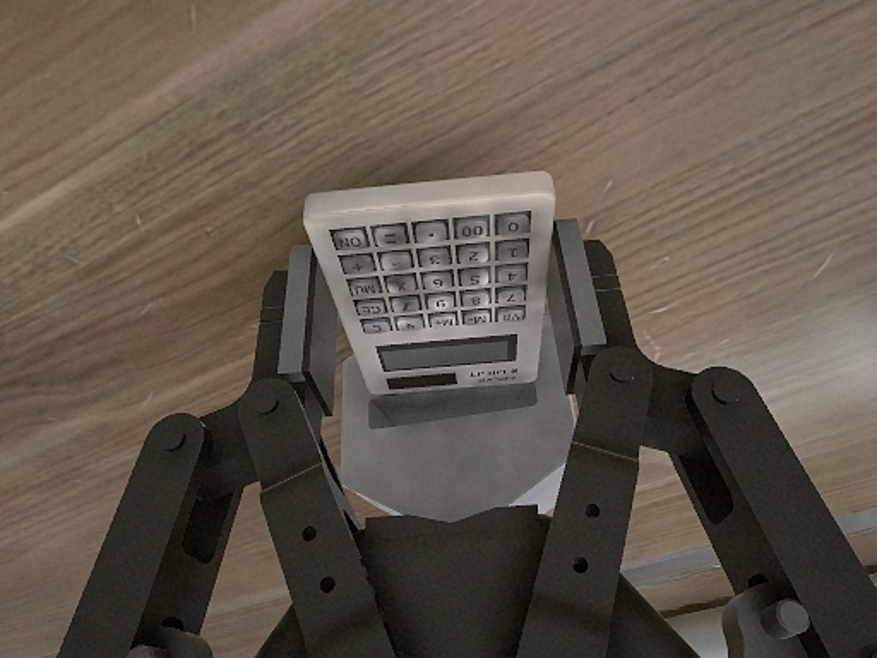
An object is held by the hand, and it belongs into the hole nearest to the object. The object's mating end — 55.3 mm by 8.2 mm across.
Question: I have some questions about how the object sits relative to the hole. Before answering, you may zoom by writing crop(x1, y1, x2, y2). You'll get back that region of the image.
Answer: crop(220, 100, 650, 530)
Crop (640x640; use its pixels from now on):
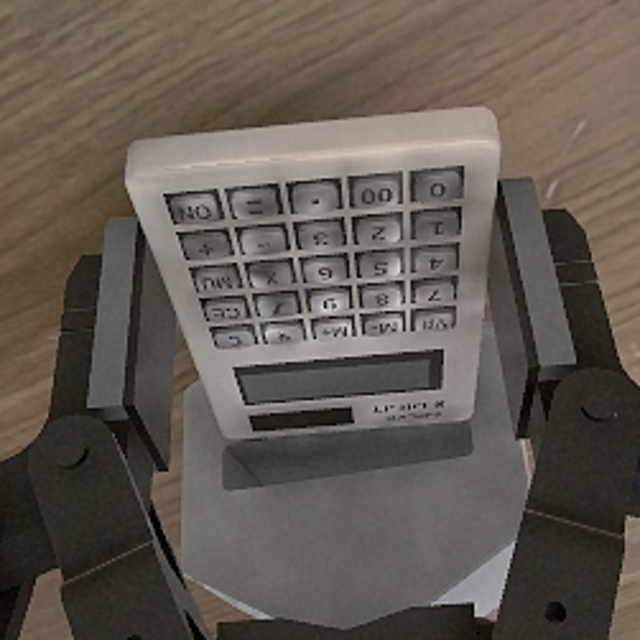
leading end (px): (346, 416)
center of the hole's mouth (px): (343, 450)
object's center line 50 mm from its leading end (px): (328, 286)
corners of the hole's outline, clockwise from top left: (222, 446), (468, 407), (474, 455), (222, 492)
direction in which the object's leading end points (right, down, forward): [0.08, 0.53, 0.84]
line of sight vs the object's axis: 27.7°
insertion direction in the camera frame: [0.26, 0.46, 0.85]
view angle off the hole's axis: 25.7°
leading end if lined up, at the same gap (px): (334, 438)
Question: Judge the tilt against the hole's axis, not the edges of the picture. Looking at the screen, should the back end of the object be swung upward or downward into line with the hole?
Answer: downward
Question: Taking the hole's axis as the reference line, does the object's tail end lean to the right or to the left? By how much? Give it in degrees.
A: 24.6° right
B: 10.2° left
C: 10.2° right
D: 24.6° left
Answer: C
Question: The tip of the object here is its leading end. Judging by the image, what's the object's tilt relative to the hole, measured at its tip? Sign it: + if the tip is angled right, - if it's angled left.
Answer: -10.2°
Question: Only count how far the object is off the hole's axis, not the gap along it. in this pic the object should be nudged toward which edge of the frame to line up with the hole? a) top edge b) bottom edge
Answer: b
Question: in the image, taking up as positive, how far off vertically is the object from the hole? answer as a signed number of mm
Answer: +5 mm
